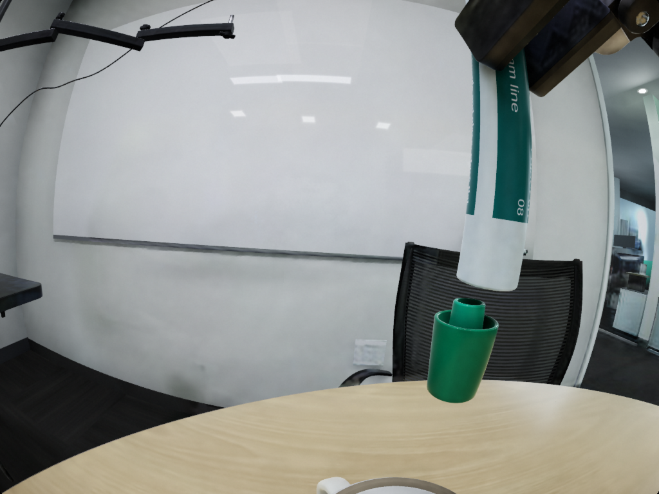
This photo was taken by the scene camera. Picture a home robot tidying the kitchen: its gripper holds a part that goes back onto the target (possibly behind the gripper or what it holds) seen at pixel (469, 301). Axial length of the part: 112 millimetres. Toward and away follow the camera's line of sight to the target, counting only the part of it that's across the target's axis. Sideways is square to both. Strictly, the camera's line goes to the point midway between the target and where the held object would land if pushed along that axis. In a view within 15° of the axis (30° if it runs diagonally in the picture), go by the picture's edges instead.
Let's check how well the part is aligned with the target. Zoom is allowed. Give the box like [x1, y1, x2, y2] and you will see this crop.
[390, 150, 550, 310]
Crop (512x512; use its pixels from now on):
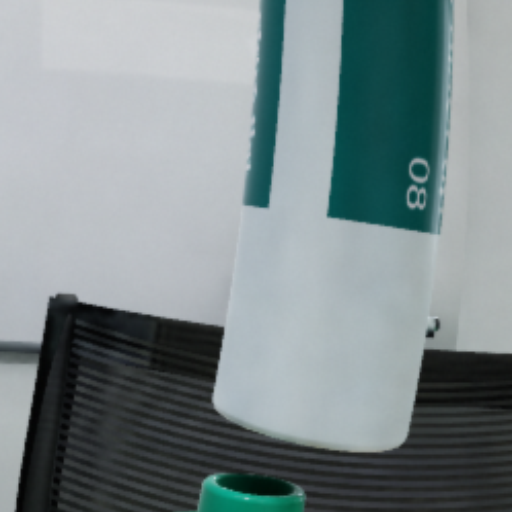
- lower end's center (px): (308, 422)
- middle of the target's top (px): (255, 484)
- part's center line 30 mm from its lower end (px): (353, 78)
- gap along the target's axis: 5.3 mm
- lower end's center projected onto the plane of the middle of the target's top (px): (299, 481)
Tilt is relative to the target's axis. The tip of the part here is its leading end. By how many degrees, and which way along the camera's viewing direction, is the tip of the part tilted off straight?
4° away from the camera
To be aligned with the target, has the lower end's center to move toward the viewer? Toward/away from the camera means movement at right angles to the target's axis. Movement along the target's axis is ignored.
yes
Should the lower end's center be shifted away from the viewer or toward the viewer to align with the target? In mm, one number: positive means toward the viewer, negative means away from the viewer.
+3.5
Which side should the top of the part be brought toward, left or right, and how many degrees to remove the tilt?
Left, 3°
